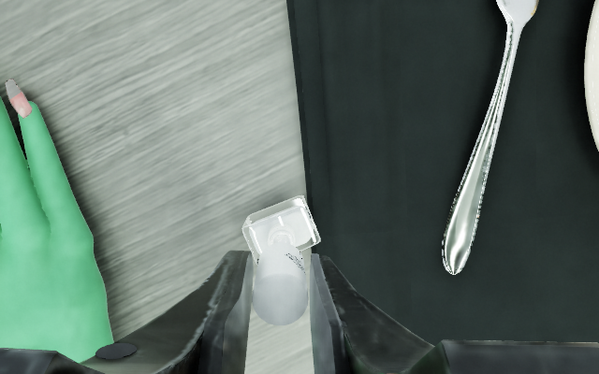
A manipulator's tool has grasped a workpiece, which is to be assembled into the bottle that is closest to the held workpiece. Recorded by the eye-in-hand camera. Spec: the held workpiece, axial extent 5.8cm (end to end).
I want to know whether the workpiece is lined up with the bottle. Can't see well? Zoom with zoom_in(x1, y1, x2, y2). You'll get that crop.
zoom_in(230, 200, 330, 300)
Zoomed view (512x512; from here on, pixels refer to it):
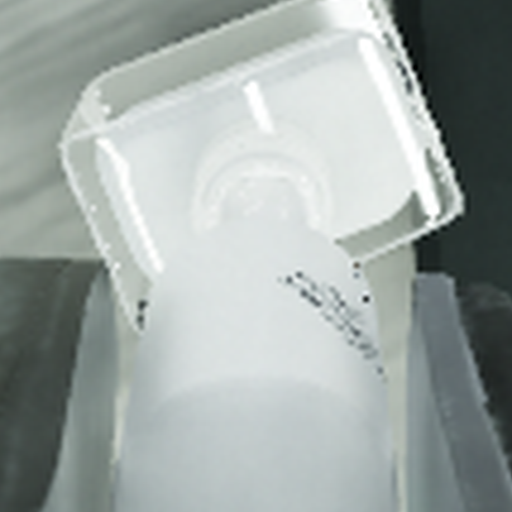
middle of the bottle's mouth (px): [263, 218]
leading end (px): [263, 216]
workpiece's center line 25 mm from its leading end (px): [260, 318]
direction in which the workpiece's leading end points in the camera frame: [-0.03, -0.15, 0.99]
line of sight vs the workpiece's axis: 16°
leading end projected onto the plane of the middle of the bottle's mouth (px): [262, 194]
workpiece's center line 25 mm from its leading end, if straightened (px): [265, 309]
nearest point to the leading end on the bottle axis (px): [263, 241]
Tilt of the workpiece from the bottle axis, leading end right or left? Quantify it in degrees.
1° right
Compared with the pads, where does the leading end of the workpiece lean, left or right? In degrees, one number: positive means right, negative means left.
-1
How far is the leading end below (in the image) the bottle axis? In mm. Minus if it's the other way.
-2.0
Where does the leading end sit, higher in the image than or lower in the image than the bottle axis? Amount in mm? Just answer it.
2.0 mm higher
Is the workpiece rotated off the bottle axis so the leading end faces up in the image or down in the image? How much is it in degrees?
1° up
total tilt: 2°
